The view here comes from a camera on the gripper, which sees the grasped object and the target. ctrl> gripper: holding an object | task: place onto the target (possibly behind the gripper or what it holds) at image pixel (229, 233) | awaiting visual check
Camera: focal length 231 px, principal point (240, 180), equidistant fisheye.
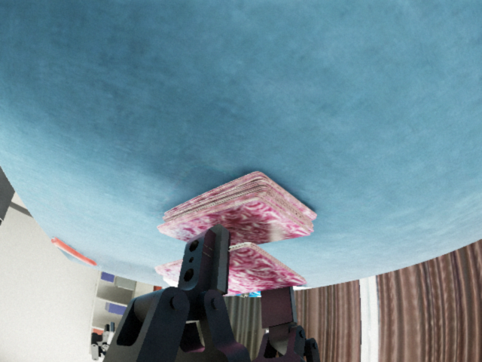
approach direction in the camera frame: [0.06, -0.84, 0.54]
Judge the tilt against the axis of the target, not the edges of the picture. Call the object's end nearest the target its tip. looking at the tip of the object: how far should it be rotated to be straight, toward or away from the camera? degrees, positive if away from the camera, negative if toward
-11°
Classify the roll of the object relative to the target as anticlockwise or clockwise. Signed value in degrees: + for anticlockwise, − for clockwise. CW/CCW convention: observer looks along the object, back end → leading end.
1
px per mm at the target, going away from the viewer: 0.5
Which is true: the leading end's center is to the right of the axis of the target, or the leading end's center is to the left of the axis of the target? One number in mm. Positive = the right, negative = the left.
0
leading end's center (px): (227, 274)
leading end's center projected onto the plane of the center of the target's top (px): (230, 237)
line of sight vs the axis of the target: 71°
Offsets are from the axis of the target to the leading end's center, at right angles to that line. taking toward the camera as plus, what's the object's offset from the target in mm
-9 mm
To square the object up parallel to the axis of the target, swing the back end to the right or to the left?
right
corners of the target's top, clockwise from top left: (155, 230), (257, 196), (313, 233), (215, 252)
